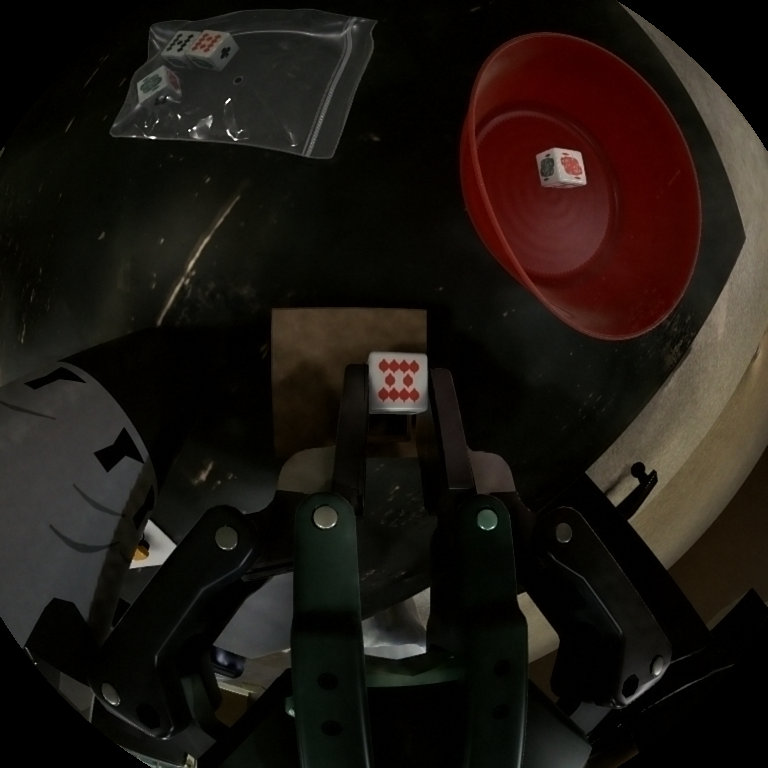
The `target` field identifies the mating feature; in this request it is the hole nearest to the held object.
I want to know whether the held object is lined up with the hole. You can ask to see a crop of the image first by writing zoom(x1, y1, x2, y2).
zoom(240, 300, 410, 470)
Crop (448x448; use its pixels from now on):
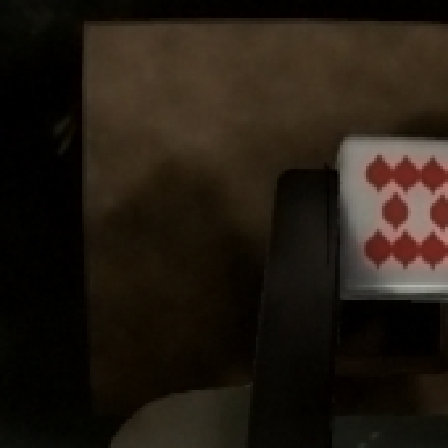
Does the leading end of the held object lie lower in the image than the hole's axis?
No
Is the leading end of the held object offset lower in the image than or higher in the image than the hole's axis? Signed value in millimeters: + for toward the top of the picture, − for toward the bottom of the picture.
+9.8
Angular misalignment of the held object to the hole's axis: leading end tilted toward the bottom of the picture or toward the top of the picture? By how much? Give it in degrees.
Down, 14 degrees
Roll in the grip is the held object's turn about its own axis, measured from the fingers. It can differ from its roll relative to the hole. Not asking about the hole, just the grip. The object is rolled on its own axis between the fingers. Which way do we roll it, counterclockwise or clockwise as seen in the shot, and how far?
Clockwise, 2°
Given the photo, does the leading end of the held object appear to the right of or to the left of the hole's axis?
Right
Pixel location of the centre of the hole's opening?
(383, 308)
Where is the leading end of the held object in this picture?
(398, 234)
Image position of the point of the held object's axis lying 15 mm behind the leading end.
(418, 214)
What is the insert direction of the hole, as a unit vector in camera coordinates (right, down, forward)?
[-0.10, -0.10, 0.99]
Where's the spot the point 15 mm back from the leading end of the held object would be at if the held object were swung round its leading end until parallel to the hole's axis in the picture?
(416, 250)
